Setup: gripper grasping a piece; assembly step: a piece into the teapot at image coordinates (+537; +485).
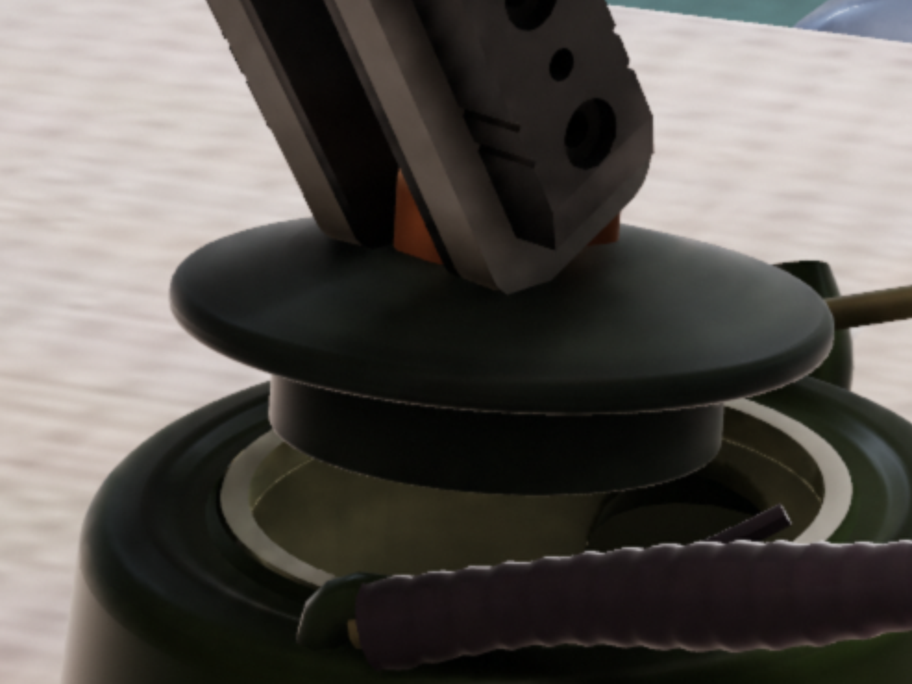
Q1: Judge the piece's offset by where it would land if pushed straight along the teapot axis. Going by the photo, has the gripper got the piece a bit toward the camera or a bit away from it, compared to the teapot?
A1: A bit toward the camera, 1.7 mm.
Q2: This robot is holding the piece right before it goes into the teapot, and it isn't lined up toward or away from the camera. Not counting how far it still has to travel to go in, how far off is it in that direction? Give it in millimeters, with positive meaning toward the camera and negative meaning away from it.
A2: +1.7 mm
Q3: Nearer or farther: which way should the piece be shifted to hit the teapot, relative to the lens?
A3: Farther
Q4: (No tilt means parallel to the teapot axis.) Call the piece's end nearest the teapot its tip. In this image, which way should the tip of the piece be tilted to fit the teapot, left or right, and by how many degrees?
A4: Right, 4 degrees
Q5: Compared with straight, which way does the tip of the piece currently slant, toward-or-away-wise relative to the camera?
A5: Toward the camera
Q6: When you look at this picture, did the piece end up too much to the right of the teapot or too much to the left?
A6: left
